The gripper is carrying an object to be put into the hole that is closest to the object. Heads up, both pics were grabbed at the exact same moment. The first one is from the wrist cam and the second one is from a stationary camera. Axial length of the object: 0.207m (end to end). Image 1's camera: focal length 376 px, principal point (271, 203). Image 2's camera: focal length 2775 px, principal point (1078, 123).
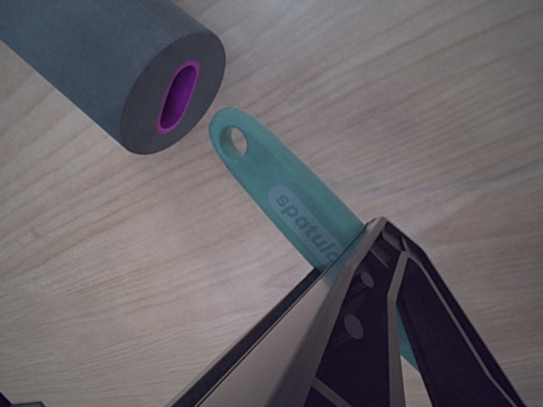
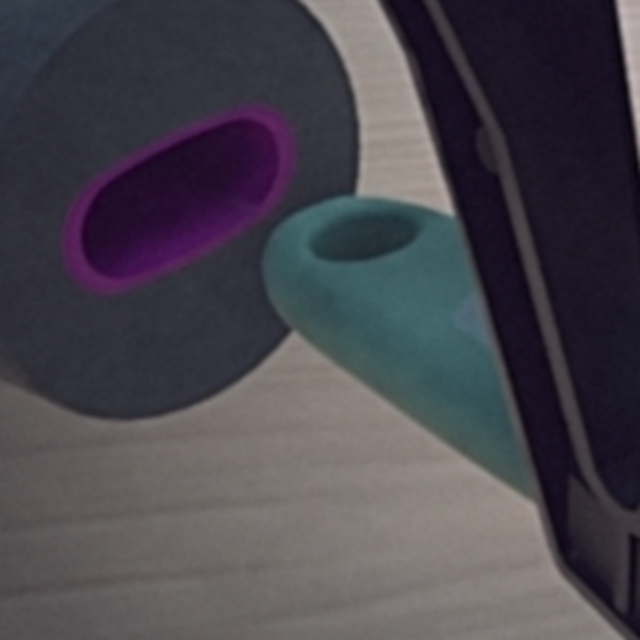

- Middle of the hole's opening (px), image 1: (177, 98)
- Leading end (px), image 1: (215, 115)
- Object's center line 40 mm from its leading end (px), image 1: (331, 239)
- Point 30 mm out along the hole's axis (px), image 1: (271, 175)
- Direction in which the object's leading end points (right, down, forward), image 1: [-0.68, -0.73, 0.06]
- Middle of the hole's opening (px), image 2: (183, 197)
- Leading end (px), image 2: (305, 232)
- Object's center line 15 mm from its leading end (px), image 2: (423, 301)
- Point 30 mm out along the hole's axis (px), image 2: (469, 307)
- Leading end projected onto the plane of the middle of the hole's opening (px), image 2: (211, 196)
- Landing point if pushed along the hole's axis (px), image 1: (183, 89)

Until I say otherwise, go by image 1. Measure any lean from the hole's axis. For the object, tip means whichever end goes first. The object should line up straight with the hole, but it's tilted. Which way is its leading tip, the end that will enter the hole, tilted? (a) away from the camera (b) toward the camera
b

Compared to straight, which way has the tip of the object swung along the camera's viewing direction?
Toward the camera

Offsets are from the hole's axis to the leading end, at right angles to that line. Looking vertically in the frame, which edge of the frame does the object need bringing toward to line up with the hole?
The bottom edge

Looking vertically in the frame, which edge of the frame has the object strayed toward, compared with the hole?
The top edge

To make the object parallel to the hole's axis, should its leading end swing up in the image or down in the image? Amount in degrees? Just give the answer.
Down, 7.6°

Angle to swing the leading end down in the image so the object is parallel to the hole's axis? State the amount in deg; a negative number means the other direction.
+7.6

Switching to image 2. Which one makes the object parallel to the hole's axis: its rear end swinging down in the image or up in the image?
Up

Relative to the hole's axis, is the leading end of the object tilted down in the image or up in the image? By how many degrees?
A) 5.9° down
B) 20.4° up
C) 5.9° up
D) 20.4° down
C
